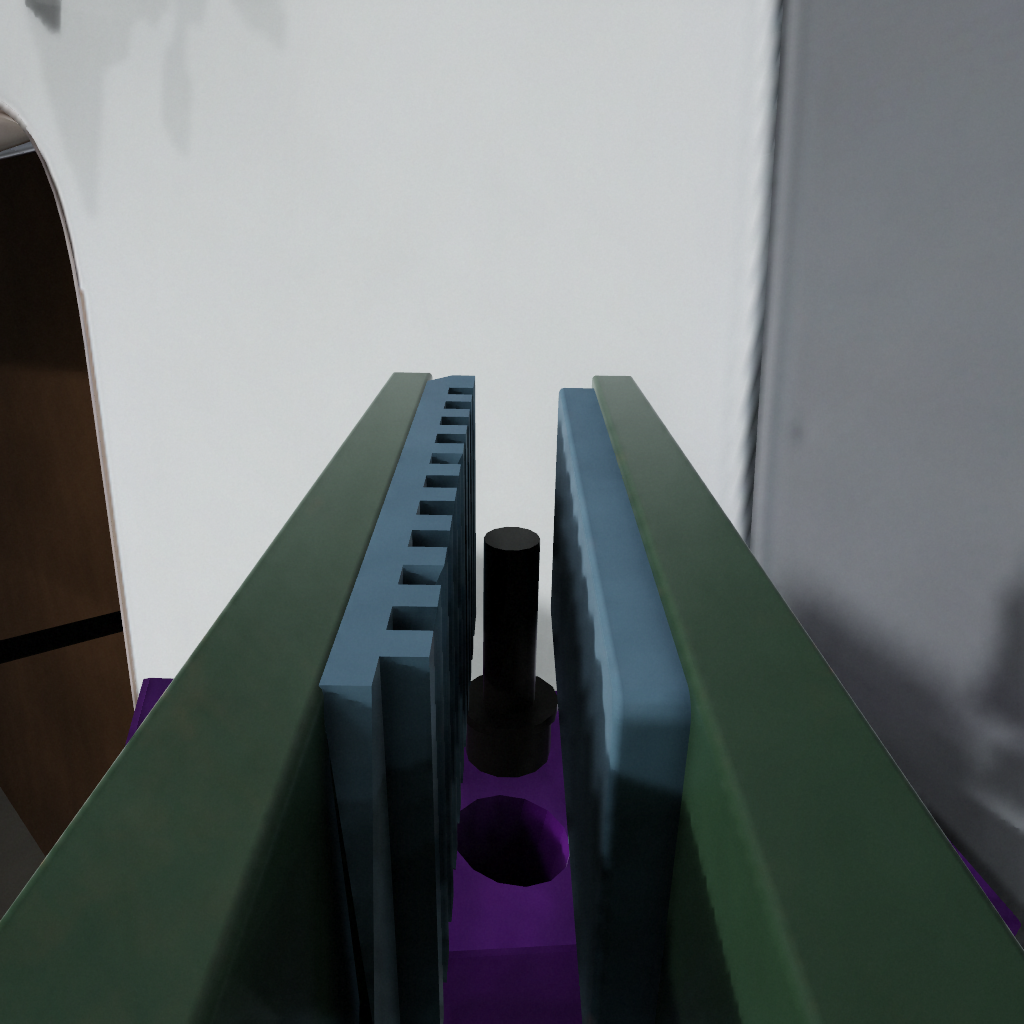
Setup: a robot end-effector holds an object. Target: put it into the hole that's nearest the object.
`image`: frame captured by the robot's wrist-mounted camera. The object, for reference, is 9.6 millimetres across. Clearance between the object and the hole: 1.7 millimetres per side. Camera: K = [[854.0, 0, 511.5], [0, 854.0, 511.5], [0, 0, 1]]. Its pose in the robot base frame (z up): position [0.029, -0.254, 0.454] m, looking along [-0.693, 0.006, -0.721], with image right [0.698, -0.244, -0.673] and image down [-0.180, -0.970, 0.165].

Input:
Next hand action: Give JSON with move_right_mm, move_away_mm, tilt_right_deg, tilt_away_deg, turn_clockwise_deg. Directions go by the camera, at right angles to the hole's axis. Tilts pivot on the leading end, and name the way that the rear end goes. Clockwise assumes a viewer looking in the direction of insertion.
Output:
{"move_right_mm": 2.7, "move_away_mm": 3.2, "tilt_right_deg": 10, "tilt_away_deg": 2, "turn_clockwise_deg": 0}
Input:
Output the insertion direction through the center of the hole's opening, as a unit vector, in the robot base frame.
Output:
[-0.57, -0.82, 0.00]
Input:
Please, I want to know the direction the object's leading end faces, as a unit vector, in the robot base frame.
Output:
[-0.45, -0.88, -0.12]
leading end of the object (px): (507, 749)
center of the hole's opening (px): (512, 838)
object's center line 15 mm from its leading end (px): (510, 617)
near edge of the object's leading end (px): (500, 777)
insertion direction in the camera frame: [-0.19, 0.90, 0.39]
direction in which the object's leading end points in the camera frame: [-0.02, 0.92, 0.40]
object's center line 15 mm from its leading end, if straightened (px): (539, 619)
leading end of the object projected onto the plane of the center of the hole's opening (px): (482, 853)
